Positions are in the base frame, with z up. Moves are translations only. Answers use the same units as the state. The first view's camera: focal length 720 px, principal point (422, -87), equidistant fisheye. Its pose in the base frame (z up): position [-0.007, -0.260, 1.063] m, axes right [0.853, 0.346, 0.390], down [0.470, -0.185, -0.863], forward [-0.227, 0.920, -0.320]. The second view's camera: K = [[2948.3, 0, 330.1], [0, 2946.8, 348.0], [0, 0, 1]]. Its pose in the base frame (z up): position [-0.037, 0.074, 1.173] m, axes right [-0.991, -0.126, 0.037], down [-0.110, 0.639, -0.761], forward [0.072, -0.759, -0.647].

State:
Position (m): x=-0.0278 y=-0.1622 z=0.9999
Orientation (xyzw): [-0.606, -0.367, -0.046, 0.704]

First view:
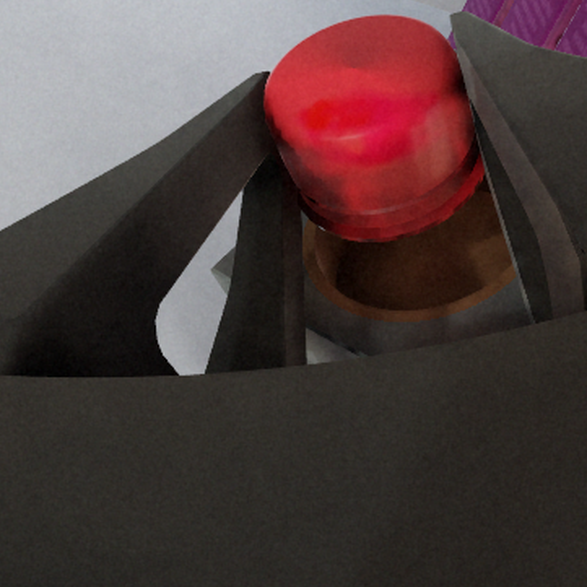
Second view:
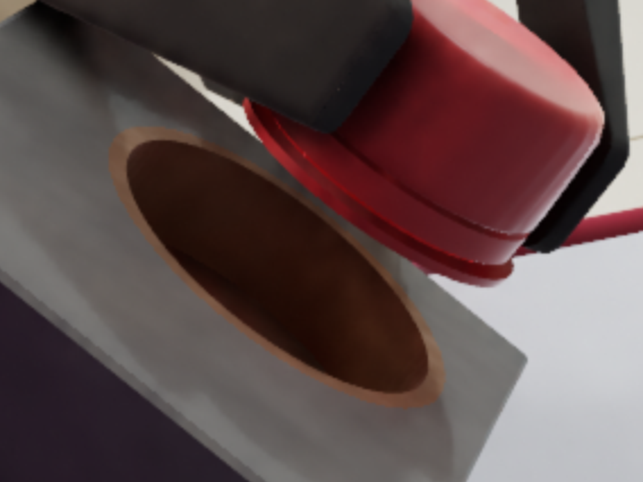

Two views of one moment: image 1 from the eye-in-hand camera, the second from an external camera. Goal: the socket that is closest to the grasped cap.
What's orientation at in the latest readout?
[-0.606, -0.367, -0.046, 0.704]
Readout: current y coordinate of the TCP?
-0.1622
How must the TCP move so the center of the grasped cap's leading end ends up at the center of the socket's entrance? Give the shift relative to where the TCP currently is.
x=0.0090 y=0.0024 z=-0.0088
